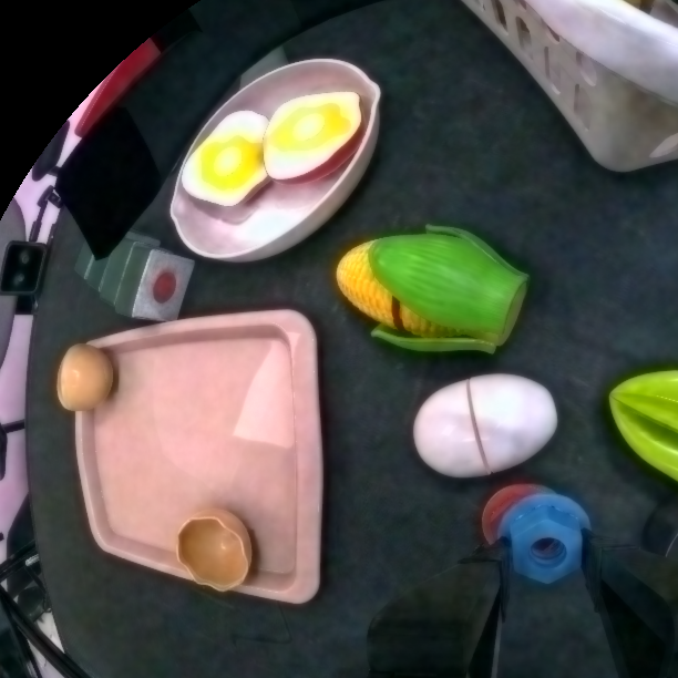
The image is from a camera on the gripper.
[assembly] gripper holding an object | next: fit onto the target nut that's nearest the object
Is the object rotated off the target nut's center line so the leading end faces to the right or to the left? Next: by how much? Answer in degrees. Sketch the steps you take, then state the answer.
Leading end at (544, 533)
10 mm back along its center line: (546, 548)
If it were straight, that would be at (546, 543)
The difference has a component of 0.2 px to the right
At about 2.89 px/mm, that's 0.2 / 2.89 = 0.1 mm
Its rear end leans asin(0.1 / 10) = 1° that way, so its leading end points to the left
=> 1° left
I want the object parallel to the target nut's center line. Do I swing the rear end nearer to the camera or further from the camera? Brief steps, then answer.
Leading end at (544, 533)
10 mm back along its center line: (546, 548)
If it were straight, that would be at (546, 543)
The difference has a component of 5.2 px further from the camera
At about 2.66 px/mm, that's 5.2 / 2.66 = 2.0 mm
Its rear end leans asin(2.0 / 10) = 12° that way, so its leading end points nearer to the camera
=> nearer
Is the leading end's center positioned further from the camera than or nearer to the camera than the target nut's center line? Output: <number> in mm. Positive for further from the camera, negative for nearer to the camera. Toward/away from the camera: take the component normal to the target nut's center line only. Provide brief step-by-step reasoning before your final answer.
Leading end at (544, 533), target nut at (522, 532)
Gap along the axis ≈ 13.1 mm
Pushed straight on, it lands at (542, 522)
Its miss has a component of 8.6 px nearer to the camera
Scale that way ≈ 2.35 px/mm
Offset = 8.6 / 2.35 = 3.7 mm
=> -3.7
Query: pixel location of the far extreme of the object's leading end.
(547, 570)
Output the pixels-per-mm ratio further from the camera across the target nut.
2.3
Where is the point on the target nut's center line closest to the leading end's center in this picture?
(523, 545)
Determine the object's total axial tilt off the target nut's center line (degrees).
11
